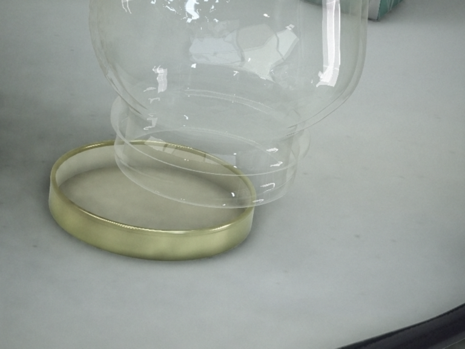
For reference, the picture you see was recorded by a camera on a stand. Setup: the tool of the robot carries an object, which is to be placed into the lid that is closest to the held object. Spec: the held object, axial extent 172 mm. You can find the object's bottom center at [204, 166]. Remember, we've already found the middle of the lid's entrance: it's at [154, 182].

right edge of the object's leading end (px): [293, 180]
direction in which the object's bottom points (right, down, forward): [-0.15, 0.89, 0.43]
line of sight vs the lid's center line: 64 degrees
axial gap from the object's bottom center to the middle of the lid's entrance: 0.0046 m
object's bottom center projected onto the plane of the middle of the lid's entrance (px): [202, 179]
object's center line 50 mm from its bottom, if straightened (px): [225, 21]
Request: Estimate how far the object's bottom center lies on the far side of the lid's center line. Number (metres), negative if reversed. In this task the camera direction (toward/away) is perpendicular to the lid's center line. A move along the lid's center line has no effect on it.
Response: 0.0071
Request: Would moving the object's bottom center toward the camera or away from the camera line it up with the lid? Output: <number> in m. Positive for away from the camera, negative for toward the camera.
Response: -0.0071
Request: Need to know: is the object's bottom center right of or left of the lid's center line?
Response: right
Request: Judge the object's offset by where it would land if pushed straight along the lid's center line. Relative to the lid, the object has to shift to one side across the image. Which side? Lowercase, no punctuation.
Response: left
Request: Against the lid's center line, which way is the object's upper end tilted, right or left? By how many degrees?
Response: right, 1 degree
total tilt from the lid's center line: 1 degree
